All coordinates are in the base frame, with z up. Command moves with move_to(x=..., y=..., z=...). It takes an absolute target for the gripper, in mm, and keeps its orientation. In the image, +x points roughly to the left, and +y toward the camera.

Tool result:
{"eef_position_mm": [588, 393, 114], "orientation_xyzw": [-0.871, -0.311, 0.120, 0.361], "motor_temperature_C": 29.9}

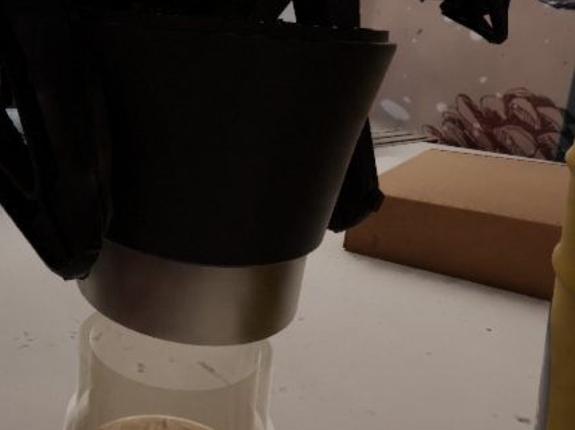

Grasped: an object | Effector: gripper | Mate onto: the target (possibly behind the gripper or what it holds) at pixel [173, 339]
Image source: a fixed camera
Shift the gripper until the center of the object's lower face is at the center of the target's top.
move_to(x=589, y=400, z=104)
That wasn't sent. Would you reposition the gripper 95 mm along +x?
move_to(x=683, y=393, z=114)
